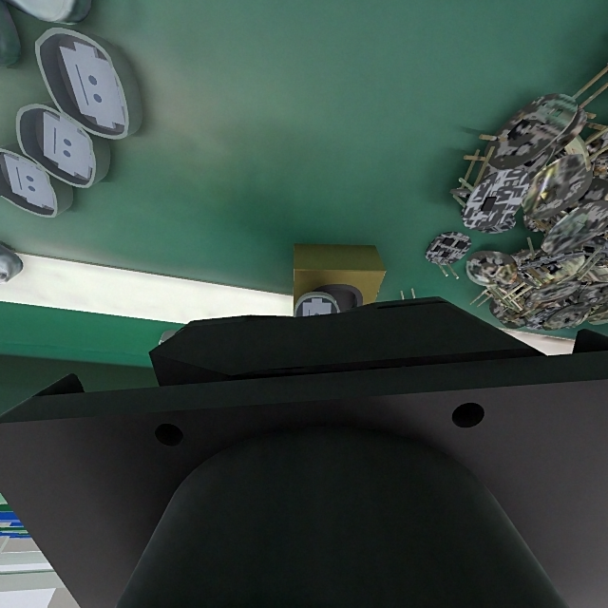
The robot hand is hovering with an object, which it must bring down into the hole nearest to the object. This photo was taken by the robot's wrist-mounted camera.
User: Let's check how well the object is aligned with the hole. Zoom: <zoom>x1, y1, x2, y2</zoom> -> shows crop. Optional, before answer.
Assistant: <zoom>230, 240, 380, 390</zoom>
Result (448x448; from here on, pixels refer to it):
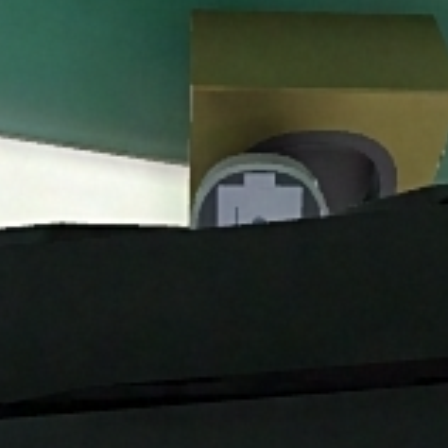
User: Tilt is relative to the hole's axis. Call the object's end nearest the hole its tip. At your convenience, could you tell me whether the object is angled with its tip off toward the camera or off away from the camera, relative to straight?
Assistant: Away
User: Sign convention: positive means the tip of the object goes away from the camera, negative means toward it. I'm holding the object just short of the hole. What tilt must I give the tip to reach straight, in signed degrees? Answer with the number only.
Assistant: -32.0
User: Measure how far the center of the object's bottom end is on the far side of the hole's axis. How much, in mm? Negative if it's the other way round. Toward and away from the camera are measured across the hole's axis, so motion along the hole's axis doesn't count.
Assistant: -5.7
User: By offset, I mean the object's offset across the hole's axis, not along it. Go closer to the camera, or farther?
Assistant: Farther.
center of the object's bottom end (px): (258, 225)
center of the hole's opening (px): (309, 202)
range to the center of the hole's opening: 14.9 cm
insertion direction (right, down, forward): [-0.03, -0.72, 0.69]
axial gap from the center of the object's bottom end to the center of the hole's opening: 9.7 mm
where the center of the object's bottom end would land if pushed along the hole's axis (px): (255, 189)
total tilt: 32.0°
